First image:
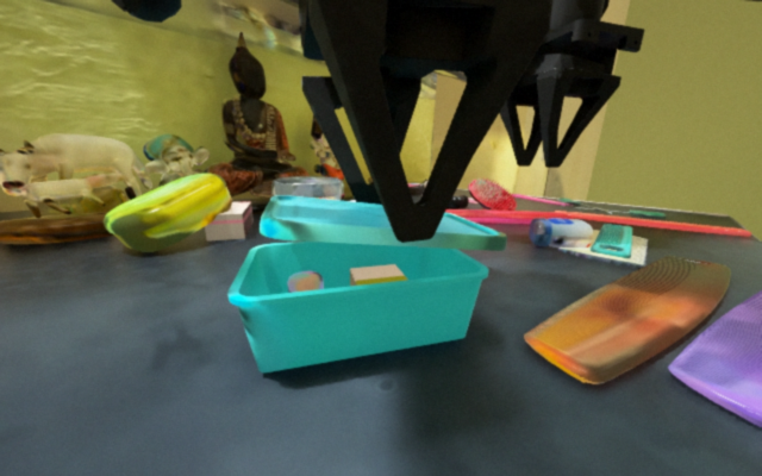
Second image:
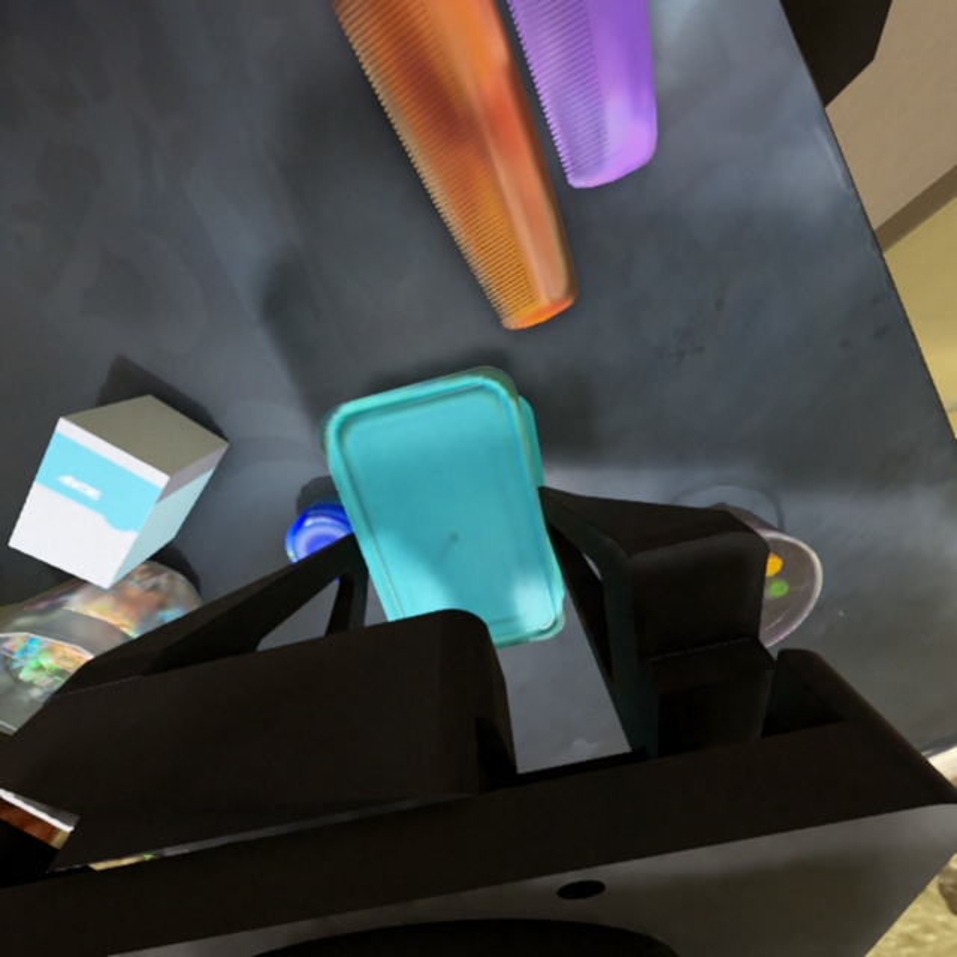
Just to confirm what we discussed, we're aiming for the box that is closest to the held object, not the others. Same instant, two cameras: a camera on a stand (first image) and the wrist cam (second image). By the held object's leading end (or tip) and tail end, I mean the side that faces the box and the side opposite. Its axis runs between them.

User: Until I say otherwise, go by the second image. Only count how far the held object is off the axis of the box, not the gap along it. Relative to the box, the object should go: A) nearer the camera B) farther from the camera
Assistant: B
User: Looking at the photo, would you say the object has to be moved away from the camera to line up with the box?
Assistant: Yes
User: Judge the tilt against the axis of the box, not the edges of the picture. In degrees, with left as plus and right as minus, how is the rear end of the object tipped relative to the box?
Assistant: +2°
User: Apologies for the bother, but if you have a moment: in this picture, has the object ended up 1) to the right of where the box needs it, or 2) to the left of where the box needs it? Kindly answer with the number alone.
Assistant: 2
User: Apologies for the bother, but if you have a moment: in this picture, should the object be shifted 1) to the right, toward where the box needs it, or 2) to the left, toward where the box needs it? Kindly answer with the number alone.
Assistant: 1
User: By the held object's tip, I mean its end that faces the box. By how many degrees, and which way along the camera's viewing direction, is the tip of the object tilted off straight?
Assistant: 7° away from the camera
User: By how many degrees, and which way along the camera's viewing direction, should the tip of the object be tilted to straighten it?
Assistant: 7° toward the camera
